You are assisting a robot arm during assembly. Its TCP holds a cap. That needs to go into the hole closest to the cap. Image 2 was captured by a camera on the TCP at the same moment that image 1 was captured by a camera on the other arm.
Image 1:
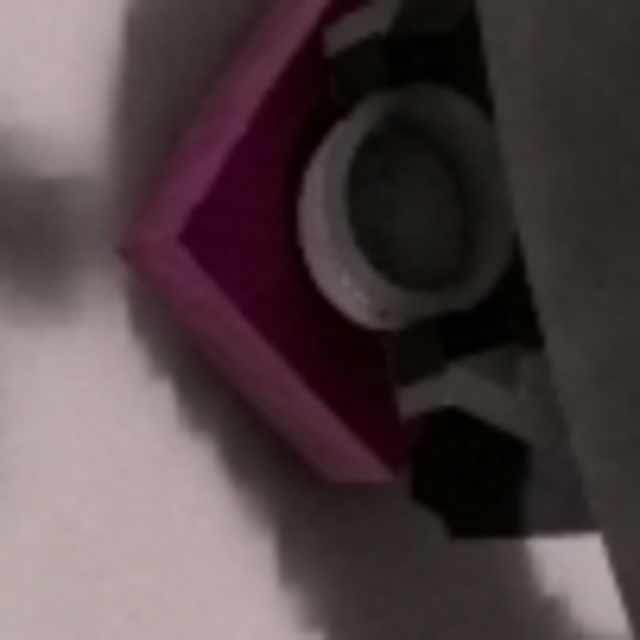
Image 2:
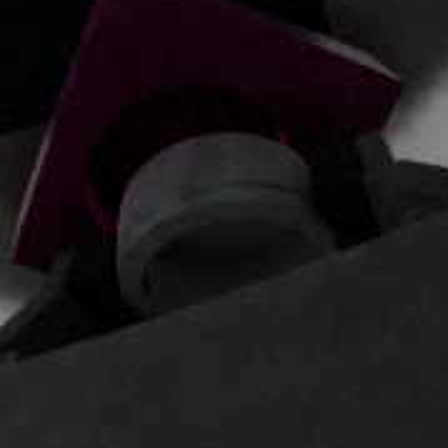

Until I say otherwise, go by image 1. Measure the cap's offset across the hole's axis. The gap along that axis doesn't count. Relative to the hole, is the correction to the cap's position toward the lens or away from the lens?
Away from the lens
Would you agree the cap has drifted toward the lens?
Yes
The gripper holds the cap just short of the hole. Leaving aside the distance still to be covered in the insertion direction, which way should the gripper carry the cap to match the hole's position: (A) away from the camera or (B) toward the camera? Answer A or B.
A
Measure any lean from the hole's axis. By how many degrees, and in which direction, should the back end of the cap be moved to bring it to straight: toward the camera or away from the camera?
17°, away from the camera
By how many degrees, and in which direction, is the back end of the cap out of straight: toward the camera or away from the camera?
17°, toward the camera
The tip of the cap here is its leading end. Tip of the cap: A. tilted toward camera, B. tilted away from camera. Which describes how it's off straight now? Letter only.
B
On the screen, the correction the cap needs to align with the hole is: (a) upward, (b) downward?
(a) upward
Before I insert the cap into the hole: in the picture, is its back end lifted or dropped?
Lifted
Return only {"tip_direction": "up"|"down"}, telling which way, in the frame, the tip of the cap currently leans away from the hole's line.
{"tip_direction": "down"}
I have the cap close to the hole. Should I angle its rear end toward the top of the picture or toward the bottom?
Bottom
